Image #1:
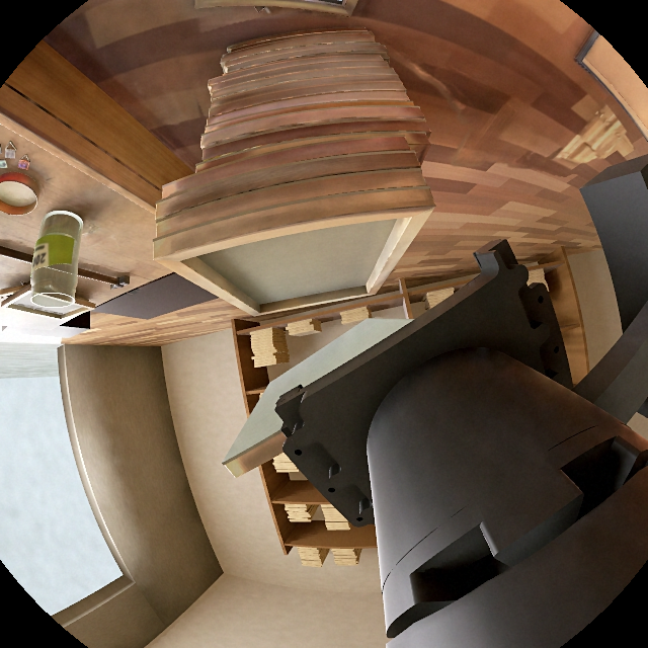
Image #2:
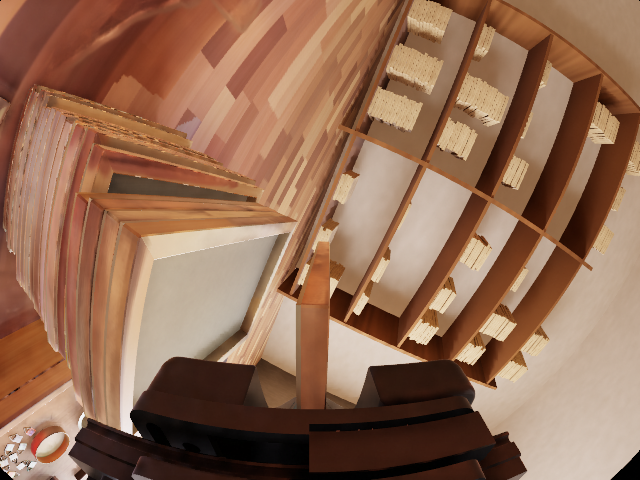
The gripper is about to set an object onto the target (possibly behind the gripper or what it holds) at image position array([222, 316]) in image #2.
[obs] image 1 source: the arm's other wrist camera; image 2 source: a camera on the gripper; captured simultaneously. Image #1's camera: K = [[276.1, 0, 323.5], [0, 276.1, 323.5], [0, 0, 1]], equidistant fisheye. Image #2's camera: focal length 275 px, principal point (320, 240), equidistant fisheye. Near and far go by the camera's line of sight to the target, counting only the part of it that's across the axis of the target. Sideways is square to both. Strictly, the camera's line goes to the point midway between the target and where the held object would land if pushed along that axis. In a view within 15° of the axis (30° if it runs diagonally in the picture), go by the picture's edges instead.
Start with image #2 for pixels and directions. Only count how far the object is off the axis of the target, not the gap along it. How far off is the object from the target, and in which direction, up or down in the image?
12.9 mm up
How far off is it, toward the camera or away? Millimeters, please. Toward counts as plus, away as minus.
-23.5 mm
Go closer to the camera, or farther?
Closer.
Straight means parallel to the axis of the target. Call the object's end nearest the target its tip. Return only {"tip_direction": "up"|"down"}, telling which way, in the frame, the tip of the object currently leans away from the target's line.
{"tip_direction": "down"}
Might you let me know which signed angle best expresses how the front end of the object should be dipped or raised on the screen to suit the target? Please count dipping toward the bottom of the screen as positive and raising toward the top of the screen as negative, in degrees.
-25°
